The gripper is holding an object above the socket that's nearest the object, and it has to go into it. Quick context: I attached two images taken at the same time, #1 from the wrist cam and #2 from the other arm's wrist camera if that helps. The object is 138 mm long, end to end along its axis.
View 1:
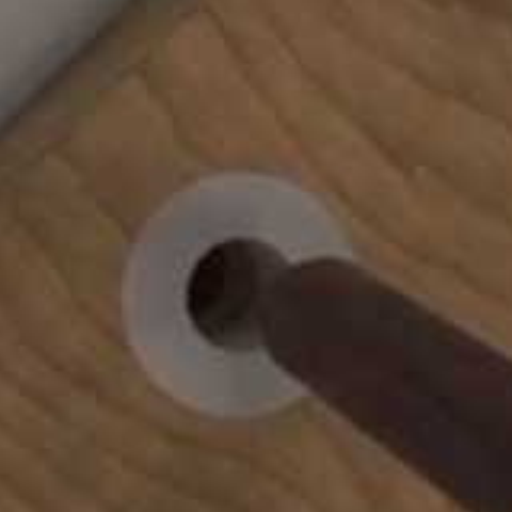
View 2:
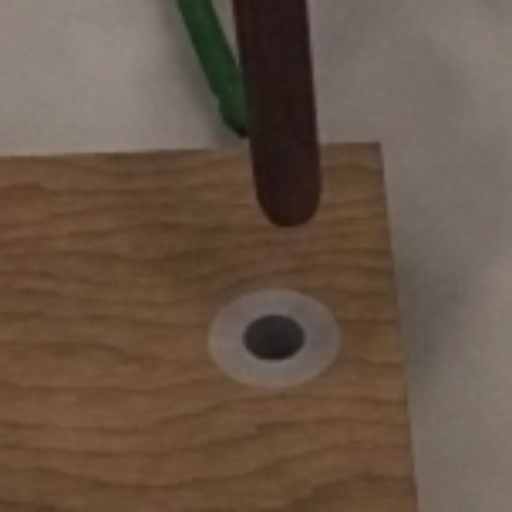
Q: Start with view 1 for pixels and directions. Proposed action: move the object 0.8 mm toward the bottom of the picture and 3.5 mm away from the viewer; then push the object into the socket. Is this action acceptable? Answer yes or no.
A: No. Tilt the object's back end 6 degrees toward the top of the picture, pivoting on its leading end. Then make that move, and push it straight in.
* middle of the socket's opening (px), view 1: x=242, y=295
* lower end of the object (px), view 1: x=307, y=309
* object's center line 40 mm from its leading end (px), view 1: x=485, y=431
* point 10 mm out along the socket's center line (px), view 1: x=275, y=307
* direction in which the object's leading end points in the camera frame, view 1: [-0.43, -0.27, 0.86]
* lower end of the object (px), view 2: x=291, y=211
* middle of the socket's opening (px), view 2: x=274, y=337
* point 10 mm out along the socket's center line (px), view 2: x=272, y=296
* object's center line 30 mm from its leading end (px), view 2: x=273, y=40
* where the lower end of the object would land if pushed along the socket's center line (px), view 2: x=293, y=333
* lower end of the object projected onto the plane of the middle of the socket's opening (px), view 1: x=212, y=276

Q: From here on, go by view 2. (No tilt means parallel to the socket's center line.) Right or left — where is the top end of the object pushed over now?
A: It is pushed over to the left.

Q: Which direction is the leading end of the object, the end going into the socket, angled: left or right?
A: right
